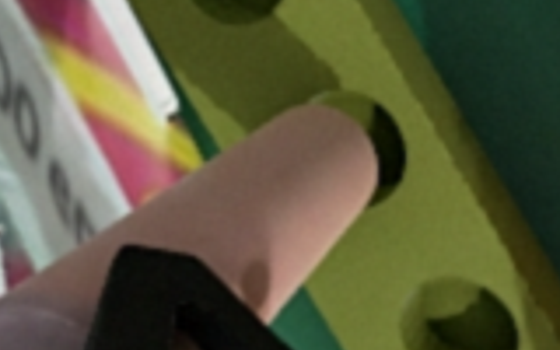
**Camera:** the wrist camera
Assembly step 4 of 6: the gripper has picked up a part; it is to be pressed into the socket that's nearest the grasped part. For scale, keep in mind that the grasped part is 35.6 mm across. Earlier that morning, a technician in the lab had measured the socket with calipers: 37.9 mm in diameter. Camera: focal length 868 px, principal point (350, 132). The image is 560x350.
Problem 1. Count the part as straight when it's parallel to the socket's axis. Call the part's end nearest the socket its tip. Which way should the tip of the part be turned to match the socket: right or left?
Right
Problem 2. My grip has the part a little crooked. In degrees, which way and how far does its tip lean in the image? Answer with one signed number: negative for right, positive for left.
5°
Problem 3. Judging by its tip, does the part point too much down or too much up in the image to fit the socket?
down
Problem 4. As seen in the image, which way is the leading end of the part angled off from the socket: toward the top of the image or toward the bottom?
bottom
